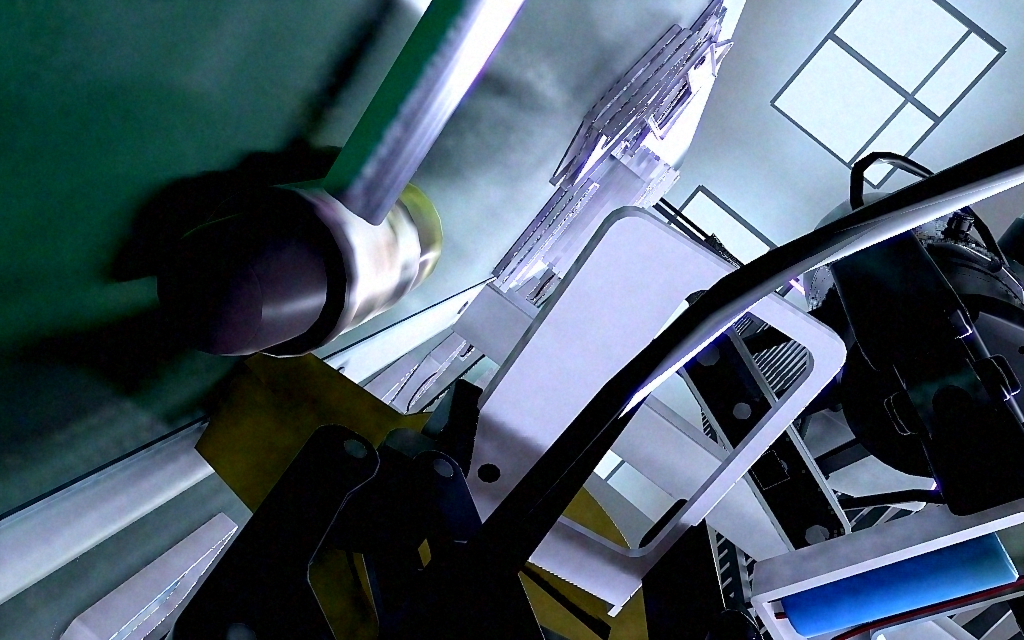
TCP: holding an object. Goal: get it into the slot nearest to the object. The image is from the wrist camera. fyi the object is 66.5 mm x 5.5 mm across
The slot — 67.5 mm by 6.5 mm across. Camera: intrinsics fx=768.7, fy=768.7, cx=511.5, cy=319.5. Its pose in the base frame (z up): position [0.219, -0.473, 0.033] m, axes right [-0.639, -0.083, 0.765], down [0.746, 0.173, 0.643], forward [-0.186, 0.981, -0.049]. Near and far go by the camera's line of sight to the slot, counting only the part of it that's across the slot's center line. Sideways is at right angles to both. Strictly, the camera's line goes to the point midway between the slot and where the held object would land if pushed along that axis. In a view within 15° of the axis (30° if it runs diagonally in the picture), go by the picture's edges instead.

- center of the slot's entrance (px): [515, 556]
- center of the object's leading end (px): [512, 559]
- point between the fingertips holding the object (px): [565, 453]
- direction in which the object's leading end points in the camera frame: [-0.53, 0.77, 0.37]
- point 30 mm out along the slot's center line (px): [580, 491]
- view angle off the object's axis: 55°
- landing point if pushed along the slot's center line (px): [507, 564]
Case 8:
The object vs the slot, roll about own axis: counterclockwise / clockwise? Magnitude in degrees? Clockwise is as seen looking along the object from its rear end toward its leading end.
16° counterclockwise
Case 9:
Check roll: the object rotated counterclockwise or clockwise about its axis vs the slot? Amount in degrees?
16° counterclockwise
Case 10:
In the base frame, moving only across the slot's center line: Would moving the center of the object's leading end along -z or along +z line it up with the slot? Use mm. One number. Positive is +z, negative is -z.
1.0
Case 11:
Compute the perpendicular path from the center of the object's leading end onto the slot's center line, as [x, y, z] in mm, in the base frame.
[-2.9, 3.9, 1.0]
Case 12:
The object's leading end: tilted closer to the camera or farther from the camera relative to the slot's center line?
closer
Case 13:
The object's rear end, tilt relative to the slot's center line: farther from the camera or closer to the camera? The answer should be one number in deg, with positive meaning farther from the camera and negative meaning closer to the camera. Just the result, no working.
3
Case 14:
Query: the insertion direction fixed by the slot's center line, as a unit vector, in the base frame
[0.81, 0.59, 0.00]
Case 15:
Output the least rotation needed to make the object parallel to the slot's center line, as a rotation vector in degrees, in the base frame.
[-2, 3, 4]
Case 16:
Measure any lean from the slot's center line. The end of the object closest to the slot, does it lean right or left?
It leans right.
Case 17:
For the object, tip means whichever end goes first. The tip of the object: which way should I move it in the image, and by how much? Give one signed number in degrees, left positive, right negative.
5°
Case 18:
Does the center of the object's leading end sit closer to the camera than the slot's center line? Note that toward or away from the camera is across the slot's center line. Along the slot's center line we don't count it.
yes
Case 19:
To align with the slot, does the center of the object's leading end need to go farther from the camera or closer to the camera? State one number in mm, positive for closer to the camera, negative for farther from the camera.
-4.9
